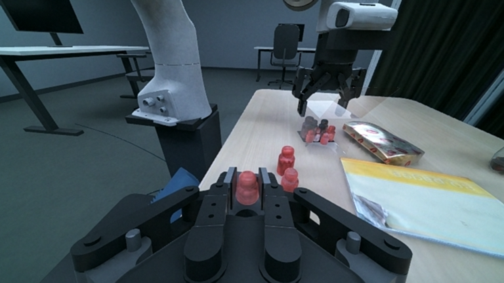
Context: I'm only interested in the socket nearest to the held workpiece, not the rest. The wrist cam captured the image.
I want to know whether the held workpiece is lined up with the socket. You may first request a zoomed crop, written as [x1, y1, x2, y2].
[200, 150, 310, 260]
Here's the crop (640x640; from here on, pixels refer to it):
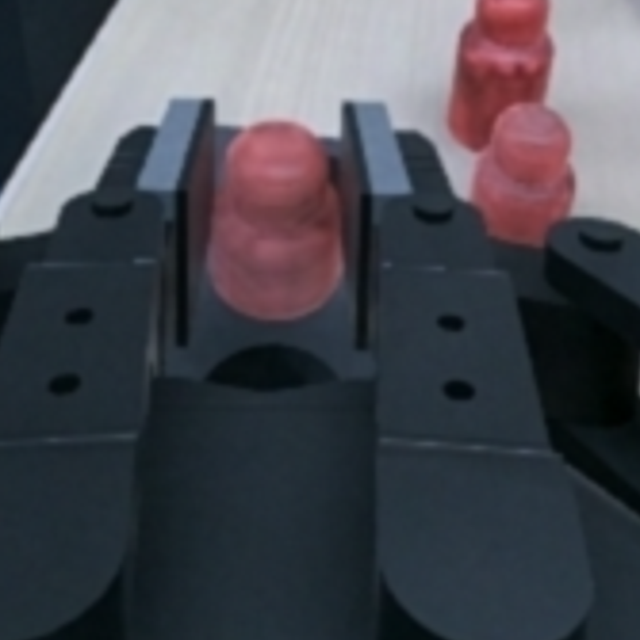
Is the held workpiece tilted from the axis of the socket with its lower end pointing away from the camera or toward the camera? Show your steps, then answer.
If it were straight, the held workpiece would be seen about 40° from end-on
It's seen about 37° from end-on
Its rear end leans 40 - 37 = 3° toward the camera, so its lower end points away from the camera
So: Away
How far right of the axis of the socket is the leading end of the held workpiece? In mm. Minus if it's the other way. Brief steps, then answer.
Lower end at (275, 263), socket at (271, 414)
Gap along the axis ≈ 27.0 mm
Pushed straight in, it lands at (274, 360)
Its miss has a component of 2.0 px right
Scale that way ≈ 5.46 px/mm
Offset = 2.0 / 5.46 = 0.4 mm
So: 0.4
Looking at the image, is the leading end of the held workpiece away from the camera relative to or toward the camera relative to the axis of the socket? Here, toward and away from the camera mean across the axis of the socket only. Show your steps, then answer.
Lower end at (275, 263), socket at (271, 414)
Gap along the axis ≈ 27.0 mm
Pushed straight in, it lands at (274, 360)
Its miss has a component of 53.3 px away from the camera
Scale that way ≈ 4.97 px/mm
Offset = 53.3 / 4.97 = 10.7 mm
So: Away
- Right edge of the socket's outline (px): (352, 413)
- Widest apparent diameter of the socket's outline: 161 px
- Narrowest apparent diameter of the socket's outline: 150 px
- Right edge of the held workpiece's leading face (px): (341, 264)
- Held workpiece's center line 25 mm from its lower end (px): (276, 164)
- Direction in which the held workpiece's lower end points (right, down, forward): [-0.02, 0.82, 0.57]
